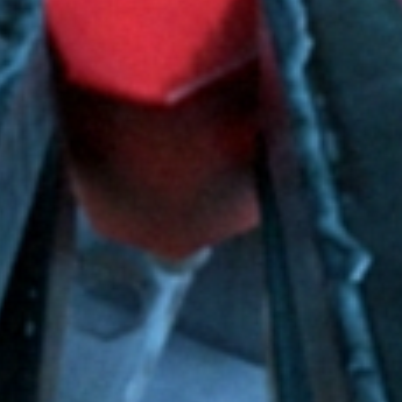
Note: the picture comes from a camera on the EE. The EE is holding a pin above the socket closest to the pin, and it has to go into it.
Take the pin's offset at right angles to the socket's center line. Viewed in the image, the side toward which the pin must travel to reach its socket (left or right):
Left
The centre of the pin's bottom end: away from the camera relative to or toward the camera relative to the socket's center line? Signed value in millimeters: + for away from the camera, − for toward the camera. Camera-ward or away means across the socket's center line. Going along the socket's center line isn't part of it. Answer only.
+0.1
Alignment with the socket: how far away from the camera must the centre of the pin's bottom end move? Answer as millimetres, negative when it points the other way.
-0.1
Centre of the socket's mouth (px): (106, 288)
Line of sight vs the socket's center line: 16 deg
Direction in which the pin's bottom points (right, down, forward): [0.08, 0.45, 0.89]
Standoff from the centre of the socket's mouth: 6.5 mm
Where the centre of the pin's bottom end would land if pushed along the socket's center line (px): (177, 283)
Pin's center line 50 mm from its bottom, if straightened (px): (178, 23)
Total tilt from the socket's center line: 1 deg
